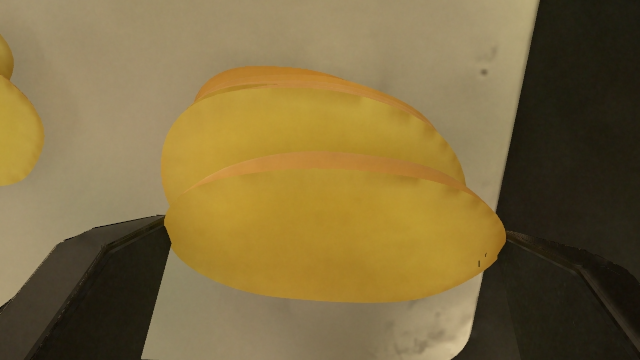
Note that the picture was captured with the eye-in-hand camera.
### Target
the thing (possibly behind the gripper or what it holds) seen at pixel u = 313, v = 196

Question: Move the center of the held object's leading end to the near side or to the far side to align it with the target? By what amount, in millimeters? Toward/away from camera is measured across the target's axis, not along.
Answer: 0.7 mm to the far side
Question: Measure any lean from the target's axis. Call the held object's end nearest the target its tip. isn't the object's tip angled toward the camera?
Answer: yes
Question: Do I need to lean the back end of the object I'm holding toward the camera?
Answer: Yes.
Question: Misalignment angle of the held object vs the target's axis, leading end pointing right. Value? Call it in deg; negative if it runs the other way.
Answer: -1.4
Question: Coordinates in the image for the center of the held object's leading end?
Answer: (335, 224)
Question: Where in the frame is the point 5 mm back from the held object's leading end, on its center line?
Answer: (335, 245)
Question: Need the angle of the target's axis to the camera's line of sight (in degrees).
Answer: 28.5
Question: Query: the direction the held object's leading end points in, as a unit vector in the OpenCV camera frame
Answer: [0.02, -0.78, 0.62]
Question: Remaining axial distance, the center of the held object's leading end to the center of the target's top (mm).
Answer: 13.4 mm
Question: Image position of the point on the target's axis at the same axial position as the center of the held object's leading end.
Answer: (310, 226)
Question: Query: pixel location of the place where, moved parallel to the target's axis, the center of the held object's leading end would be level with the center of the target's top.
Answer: (335, 195)
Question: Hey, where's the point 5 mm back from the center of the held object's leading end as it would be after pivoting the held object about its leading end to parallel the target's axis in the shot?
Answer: (334, 237)
